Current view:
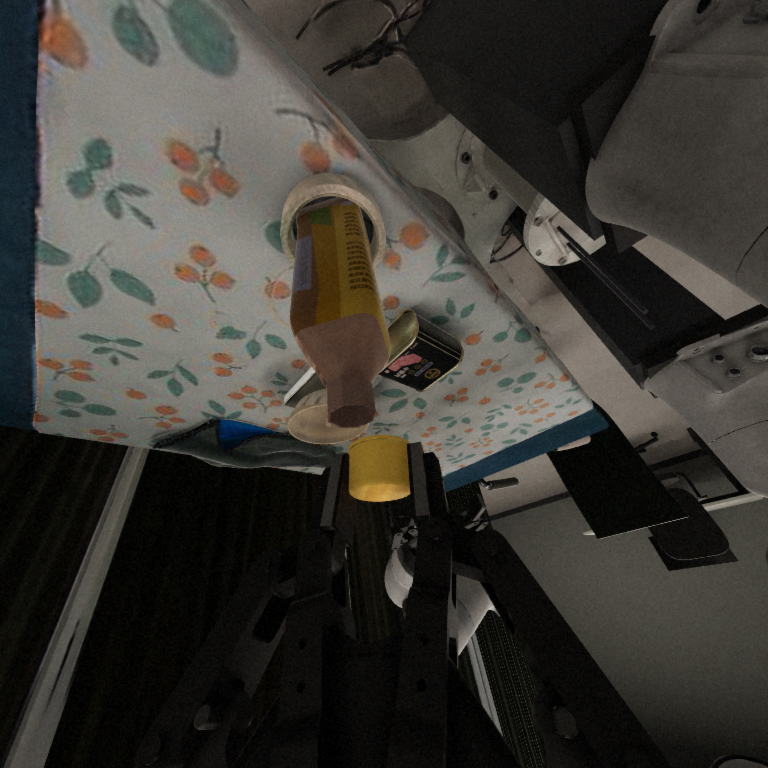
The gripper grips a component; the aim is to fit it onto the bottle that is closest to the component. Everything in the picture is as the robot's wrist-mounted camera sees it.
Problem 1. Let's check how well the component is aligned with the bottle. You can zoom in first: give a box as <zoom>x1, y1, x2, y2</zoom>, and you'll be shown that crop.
<zoom>320, 350, 470, 500</zoom>
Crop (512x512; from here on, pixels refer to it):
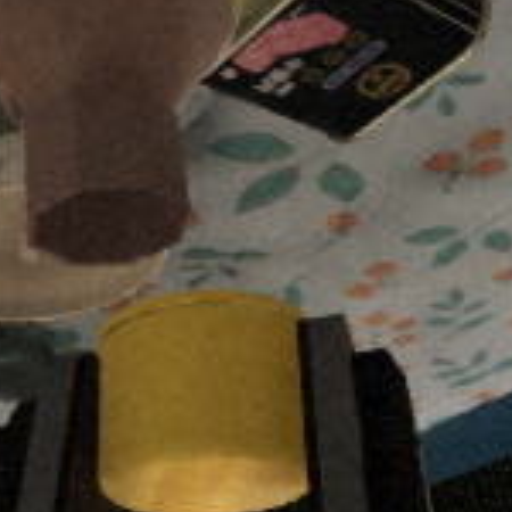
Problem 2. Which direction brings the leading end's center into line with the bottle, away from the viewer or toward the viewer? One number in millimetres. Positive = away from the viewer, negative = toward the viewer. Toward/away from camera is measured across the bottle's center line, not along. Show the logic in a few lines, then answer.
Leading end at x=203, y=338, bottle at x=107, y=228
Gap along the axis ≈ 18.3 mm
Pushed straight on, it lands at x=188, y=232
Its miss has a component of 14.9 px away from the viewer
Scale that way ≈ 3.17 px/mm
Offset = 14.9 / 3.17 = 4.7 mm
Answer: -4.7
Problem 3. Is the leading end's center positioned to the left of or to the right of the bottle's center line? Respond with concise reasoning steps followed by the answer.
Leading end at x=203, y=338, bottle at x=107, y=228
Gap along the axis ≈ 18.3 mm
Pushed straight on, it lands at x=188, y=232
Its miss has a component of 79.8 px to the right
Scale that way ≈ 6.3 px/mm
Offset = 79.8 / 6.3 = 12.7 mm
Answer: right
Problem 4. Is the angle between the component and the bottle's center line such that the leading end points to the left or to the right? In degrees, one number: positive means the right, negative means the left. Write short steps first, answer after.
Leading end at x=203, y=338
20 mm back along its center line: x=208, y=473
If it were straight, that would be at x=223, y=471
The difference has a component of 14.1 px to the left
At about 7.22 px/mm, that's 14.1 / 7.22 = 2.0 mm
Its tail end leans asin(2.0 / 20) = 6° that way, so its leading end points to the right
Answer: 6
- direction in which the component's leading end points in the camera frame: [-0.04, -0.80, 0.60]
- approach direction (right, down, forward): [-0.14, -0.80, 0.59]
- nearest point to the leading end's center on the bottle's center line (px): x=117, y=336
